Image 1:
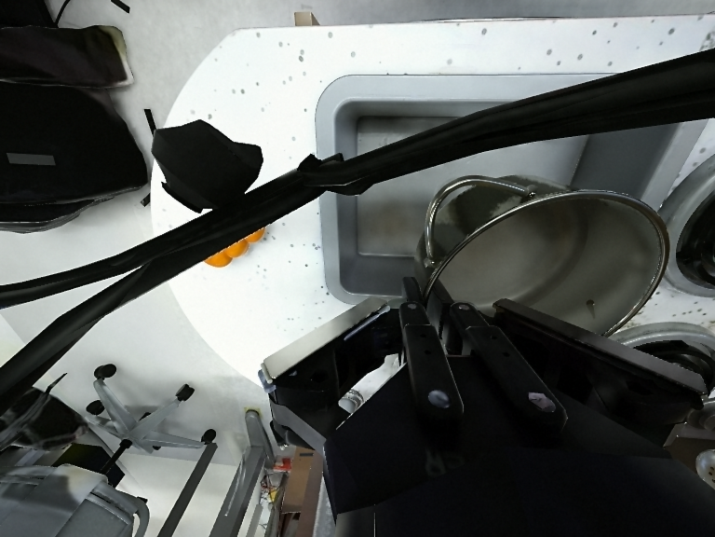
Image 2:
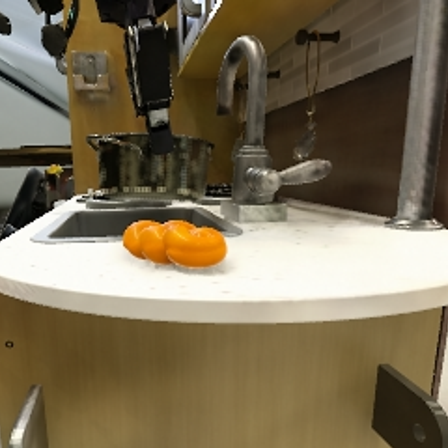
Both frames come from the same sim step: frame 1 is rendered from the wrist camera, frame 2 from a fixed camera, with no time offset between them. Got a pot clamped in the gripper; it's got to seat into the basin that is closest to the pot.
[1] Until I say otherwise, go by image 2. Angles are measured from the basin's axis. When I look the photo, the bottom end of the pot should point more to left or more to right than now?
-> right
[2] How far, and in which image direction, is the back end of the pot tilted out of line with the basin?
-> 4.0° to the right
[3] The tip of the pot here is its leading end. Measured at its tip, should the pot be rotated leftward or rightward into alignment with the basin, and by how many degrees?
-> Rightward, 4.0°
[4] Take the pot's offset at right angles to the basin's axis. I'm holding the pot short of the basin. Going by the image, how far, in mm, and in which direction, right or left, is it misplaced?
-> 18.0 mm, right
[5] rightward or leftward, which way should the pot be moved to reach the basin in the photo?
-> leftward
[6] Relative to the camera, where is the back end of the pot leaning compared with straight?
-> Away from the camera
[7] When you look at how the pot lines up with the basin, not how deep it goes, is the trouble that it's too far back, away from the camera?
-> Yes
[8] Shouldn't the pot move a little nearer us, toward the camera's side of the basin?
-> Yes
